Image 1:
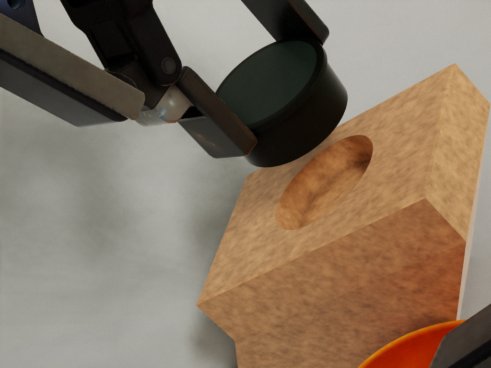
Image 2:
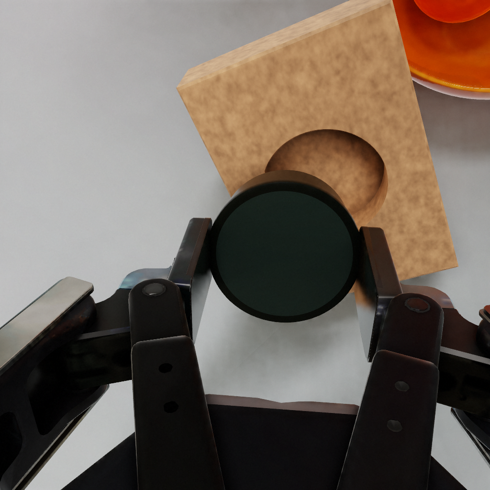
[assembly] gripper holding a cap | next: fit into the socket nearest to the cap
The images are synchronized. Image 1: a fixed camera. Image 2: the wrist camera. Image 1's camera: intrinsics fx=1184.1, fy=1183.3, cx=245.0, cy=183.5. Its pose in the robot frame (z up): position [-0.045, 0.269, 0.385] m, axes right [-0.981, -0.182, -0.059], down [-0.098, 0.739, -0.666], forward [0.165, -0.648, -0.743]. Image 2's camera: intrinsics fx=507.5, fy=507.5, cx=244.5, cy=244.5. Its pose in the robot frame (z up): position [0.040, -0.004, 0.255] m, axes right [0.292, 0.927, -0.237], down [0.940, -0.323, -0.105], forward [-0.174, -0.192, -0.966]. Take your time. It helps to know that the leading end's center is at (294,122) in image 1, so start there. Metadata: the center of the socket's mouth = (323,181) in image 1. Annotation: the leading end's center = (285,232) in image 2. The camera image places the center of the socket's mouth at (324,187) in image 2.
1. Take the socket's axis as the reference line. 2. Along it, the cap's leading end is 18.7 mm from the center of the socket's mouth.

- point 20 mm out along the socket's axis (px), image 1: (286,143)
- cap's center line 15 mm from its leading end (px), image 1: (272,92)
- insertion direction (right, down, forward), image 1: [0.66, 0.66, 0.36]
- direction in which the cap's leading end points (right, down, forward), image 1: [0.53, 0.65, 0.54]
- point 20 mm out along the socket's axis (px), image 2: (325,217)
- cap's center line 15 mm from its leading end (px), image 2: (284,250)
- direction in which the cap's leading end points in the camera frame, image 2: [0.10, -0.38, 0.92]
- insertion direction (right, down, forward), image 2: [0.11, -0.58, 0.81]
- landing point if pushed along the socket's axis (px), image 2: (287,204)
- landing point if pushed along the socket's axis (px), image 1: (327,157)
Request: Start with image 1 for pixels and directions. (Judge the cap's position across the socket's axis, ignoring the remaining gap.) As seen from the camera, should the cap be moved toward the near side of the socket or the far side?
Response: near
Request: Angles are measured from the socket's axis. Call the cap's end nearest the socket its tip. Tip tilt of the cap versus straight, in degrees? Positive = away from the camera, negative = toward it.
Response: +11°
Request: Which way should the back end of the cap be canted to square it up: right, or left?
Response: It should be canted left.
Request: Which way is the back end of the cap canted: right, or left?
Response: It's canted right.
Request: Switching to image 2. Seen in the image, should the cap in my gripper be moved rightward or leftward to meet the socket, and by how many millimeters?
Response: Rightward, 13.1 mm
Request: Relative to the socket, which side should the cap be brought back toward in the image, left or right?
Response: Right
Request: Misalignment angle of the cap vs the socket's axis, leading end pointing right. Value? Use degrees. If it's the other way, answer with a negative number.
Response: -1
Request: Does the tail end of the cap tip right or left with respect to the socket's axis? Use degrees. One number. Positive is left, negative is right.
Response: -1
